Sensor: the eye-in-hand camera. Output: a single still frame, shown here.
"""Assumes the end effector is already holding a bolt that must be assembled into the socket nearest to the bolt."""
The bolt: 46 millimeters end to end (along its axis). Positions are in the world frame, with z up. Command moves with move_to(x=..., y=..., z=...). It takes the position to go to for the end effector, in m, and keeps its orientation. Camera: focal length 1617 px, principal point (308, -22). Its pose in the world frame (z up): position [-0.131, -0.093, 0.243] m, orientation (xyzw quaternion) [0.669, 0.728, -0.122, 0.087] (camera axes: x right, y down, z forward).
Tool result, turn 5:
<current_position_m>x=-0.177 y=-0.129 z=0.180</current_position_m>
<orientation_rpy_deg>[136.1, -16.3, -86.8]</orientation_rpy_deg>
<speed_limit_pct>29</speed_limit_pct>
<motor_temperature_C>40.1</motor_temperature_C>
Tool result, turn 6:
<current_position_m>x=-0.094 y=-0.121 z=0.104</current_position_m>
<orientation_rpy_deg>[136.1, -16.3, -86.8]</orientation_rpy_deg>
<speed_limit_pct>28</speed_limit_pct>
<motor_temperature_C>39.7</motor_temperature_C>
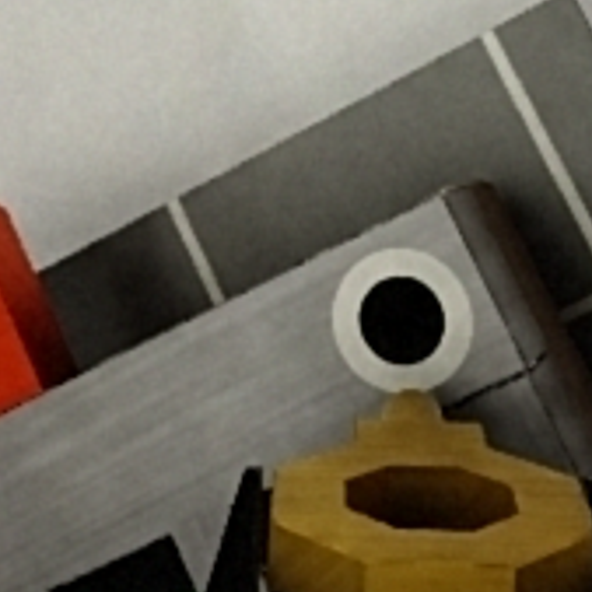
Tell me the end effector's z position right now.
0.104
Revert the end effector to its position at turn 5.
move_to(x=-0.177, y=-0.129, z=0.180)
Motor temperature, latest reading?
39.7 C
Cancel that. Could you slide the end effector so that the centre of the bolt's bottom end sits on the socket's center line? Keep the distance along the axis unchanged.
move_to(x=-0.102, y=-0.123, z=0.104)
